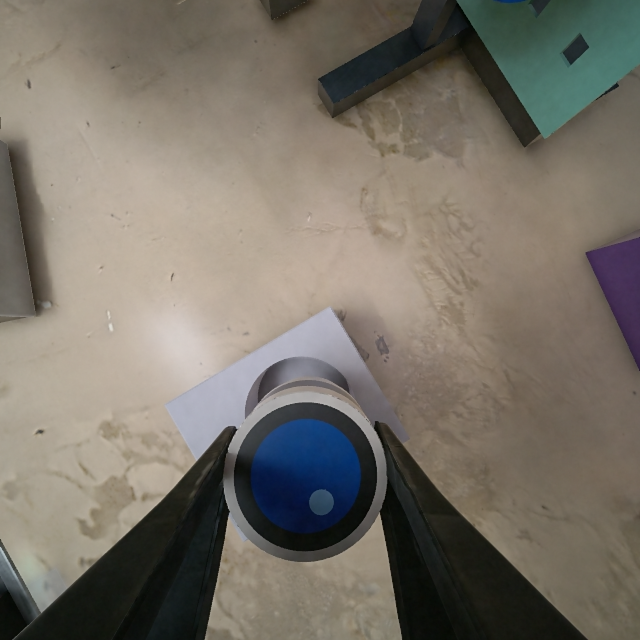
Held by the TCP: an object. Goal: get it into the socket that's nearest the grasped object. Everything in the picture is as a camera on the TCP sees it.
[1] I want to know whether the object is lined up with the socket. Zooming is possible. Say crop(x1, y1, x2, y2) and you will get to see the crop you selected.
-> crop(210, 310, 420, 520)
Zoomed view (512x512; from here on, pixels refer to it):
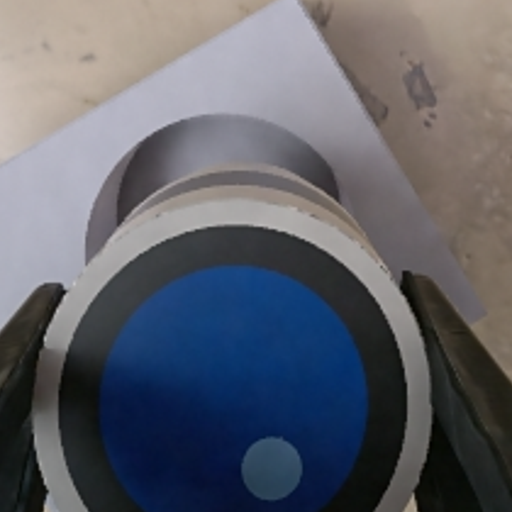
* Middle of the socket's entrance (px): (222, 250)
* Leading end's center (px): (241, 277)
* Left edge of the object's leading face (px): (127, 263)
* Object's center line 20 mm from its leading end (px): (239, 318)
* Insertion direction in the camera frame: [-0.01, 0.03, 1.00]
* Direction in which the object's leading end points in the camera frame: [-0.02, 0.07, 1.00]
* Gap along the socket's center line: 3 mm
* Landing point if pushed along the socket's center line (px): (242, 272)
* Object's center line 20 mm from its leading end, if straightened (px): (238, 321)

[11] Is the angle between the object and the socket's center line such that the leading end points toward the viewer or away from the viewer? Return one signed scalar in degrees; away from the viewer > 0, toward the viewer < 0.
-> 2

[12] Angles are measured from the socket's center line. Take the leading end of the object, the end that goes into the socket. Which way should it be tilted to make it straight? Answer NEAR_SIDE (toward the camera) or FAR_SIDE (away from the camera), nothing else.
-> NEAR_SIDE

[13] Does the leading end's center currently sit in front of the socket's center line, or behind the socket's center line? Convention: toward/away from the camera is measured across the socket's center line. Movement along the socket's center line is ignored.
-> Behind
